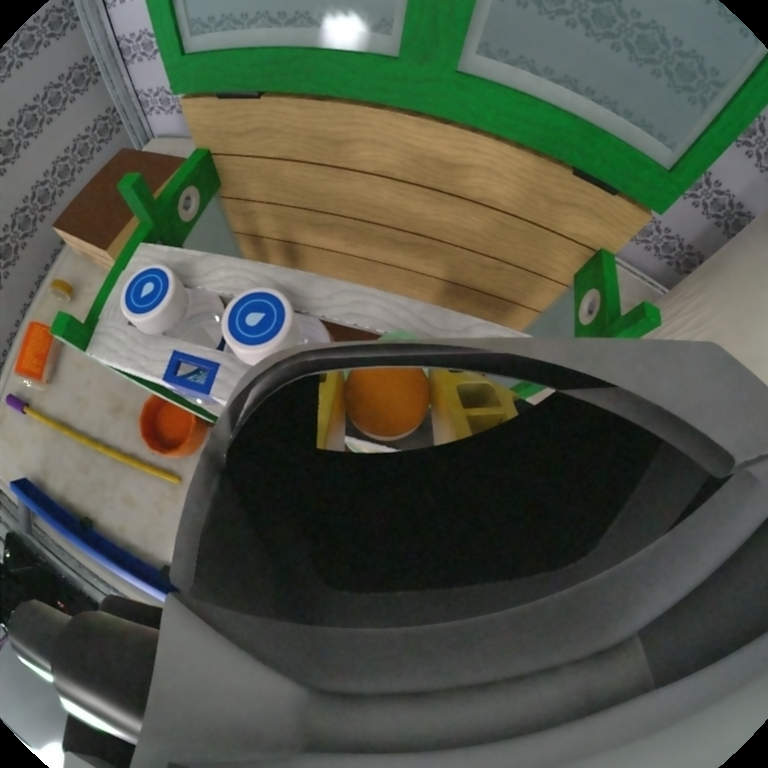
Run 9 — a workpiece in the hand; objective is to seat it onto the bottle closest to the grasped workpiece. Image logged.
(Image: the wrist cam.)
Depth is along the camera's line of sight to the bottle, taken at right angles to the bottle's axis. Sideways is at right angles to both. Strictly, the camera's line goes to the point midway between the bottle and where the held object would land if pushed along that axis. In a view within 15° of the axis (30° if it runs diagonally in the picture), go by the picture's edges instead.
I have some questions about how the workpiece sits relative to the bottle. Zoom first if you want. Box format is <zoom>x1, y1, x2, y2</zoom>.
<zoom>280, 230, 520, 470</zoom>
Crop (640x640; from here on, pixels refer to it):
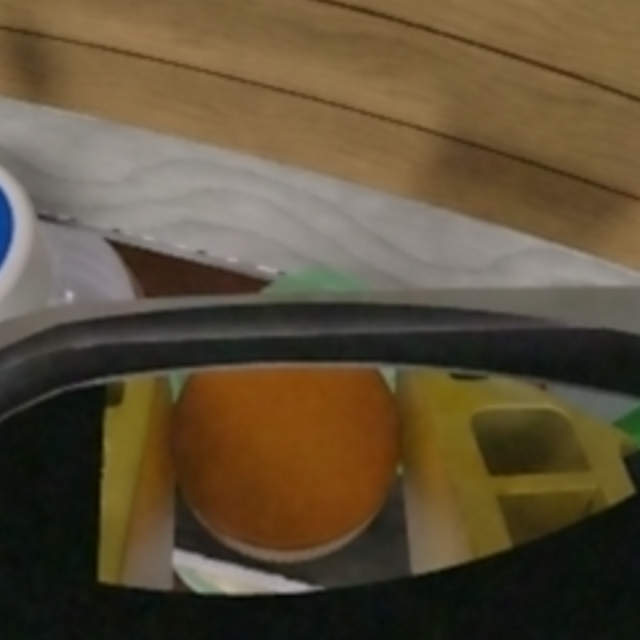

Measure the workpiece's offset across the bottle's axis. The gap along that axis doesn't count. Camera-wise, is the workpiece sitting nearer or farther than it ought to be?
nearer

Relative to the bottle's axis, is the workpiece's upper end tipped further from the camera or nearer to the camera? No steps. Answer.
nearer

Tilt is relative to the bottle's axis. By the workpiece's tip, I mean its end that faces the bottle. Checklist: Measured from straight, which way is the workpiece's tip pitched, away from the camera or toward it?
The tip is pitched 4.2° away from the camera.

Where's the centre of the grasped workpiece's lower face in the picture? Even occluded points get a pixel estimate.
x=285, y=452

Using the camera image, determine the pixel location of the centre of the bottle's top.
x=323, y=346

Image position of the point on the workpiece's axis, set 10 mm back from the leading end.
x=285, y=436

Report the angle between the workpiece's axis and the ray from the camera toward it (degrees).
11.1°

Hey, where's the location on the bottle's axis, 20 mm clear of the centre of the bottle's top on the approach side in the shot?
x=346, y=294

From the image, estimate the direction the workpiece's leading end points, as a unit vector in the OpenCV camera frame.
[0.00, 0.23, 0.97]

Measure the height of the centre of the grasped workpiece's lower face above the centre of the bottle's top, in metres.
0.0034 m

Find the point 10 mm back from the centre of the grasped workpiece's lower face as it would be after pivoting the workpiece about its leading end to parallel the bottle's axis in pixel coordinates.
x=293, y=434

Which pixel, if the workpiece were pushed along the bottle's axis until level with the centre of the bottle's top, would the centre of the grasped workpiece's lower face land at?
x=282, y=457

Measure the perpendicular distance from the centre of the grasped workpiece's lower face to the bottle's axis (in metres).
0.0178 m
